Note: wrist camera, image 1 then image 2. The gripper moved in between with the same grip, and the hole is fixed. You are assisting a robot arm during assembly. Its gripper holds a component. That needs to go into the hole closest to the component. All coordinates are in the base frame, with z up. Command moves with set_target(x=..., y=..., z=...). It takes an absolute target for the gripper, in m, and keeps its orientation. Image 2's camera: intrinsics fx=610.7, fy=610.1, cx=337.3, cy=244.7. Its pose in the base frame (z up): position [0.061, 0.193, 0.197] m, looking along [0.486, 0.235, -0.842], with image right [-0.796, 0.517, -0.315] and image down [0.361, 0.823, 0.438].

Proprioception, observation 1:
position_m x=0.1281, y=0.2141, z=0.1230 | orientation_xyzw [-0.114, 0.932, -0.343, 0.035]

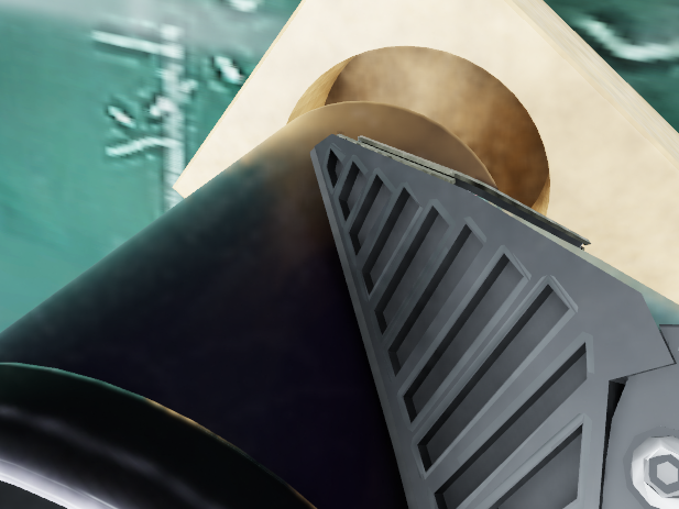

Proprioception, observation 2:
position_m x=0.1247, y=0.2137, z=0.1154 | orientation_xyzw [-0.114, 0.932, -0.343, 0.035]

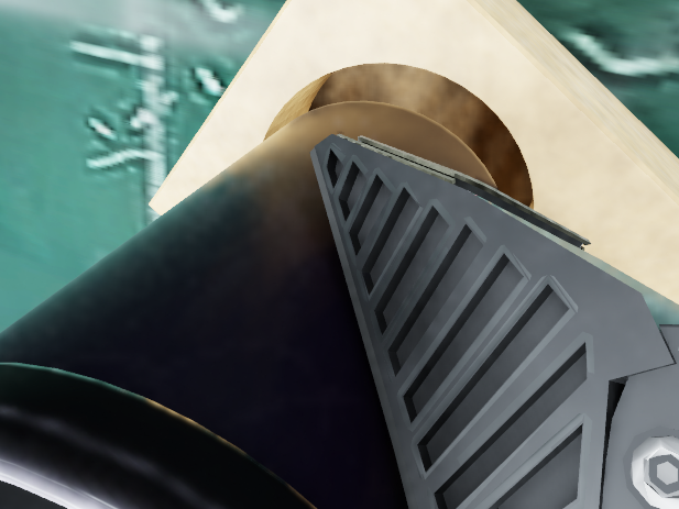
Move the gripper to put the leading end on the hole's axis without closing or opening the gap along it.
set_target(x=0.1192, y=0.2102, z=0.1154)
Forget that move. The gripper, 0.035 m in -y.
set_target(x=0.1247, y=0.1787, z=0.1154)
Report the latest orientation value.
[-0.114, 0.932, -0.343, 0.035]
